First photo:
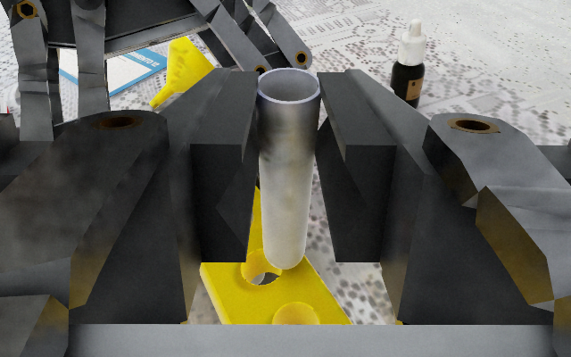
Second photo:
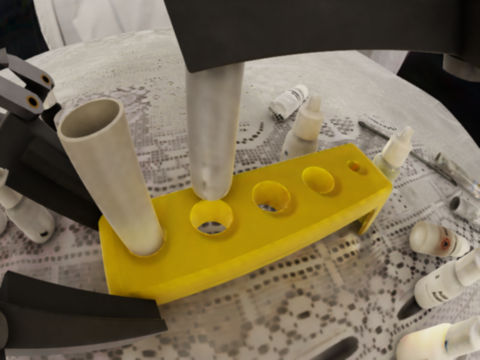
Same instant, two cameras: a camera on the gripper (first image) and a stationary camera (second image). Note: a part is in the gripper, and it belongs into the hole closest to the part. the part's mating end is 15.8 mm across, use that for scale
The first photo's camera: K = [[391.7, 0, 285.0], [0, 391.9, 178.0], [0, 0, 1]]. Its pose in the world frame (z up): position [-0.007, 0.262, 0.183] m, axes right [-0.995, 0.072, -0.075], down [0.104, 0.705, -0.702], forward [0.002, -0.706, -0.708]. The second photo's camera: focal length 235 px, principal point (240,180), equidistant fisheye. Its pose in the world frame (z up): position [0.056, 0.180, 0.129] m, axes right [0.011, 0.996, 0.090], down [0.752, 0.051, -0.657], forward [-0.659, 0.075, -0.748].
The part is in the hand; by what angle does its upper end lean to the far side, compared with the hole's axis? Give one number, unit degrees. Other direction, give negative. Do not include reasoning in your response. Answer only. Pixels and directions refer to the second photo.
5
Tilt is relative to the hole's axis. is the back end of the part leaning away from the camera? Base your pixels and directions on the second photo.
yes
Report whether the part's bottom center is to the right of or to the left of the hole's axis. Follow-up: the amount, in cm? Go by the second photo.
0.00 cm
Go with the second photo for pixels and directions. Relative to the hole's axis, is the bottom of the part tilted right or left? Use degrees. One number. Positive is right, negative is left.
0
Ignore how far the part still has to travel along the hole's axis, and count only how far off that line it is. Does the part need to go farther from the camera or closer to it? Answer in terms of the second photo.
Closer to the camera, by 9.1 mm.
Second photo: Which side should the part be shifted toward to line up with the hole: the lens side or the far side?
the lens side
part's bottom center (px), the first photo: (284,256)
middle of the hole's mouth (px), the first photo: (261,266)
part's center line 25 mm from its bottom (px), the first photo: (285,215)
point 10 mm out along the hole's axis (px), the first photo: (258,251)
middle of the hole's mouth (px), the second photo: (211,215)
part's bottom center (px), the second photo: (211,190)
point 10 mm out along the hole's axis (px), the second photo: (211,200)
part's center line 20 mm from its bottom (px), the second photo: (211,150)
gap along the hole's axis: 0.42 cm
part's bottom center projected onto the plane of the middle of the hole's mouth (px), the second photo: (211,197)
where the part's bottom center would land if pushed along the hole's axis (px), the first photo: (284,262)
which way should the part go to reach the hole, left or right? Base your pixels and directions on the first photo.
left
